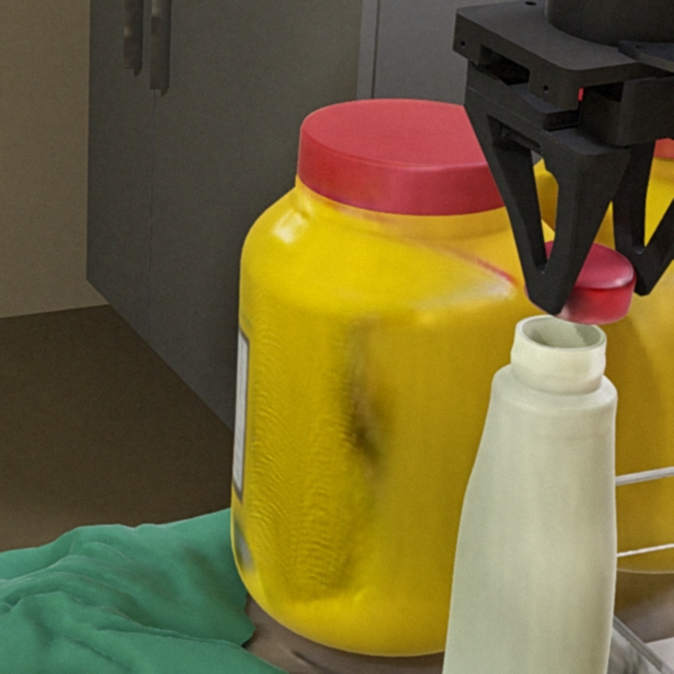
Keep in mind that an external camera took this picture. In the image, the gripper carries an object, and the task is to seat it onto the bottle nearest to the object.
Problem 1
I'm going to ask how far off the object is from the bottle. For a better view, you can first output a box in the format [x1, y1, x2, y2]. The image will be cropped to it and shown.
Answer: [410, 200, 630, 420]
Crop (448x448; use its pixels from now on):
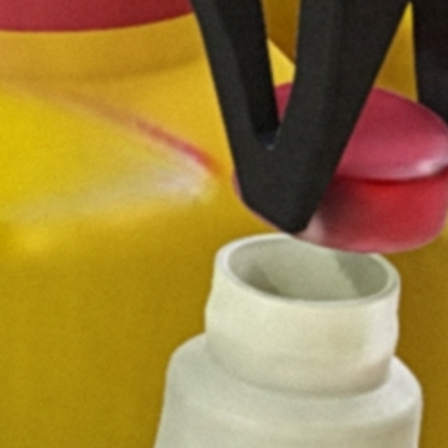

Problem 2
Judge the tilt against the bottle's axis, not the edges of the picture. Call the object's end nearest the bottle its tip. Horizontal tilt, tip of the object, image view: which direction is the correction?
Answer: Right

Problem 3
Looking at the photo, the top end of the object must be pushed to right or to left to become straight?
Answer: left

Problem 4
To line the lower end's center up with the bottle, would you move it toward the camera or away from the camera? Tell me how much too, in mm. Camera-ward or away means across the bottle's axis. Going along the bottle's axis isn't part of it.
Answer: away, 5 mm

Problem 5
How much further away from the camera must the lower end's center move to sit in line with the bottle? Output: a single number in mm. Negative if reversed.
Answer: 5

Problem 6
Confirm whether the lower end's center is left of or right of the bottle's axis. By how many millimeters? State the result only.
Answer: right, 4 mm

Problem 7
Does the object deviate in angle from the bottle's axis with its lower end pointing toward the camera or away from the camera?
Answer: away

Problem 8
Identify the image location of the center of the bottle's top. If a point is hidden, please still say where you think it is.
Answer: [307, 268]

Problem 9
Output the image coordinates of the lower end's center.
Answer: [339, 196]

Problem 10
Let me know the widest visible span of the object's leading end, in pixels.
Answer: 220 px

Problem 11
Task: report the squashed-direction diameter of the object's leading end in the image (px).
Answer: 105 px

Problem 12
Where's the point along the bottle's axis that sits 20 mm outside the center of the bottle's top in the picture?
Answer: [319, 164]

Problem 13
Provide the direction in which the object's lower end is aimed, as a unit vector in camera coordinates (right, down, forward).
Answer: [-0.13, 0.85, 0.52]

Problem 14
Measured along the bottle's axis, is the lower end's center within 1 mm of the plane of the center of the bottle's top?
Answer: no

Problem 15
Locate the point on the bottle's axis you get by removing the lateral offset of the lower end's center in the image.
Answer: [317, 183]

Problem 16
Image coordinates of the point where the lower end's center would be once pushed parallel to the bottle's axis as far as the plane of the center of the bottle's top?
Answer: [329, 281]

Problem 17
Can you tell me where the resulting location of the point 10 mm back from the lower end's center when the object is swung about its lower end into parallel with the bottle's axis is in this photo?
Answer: [345, 143]
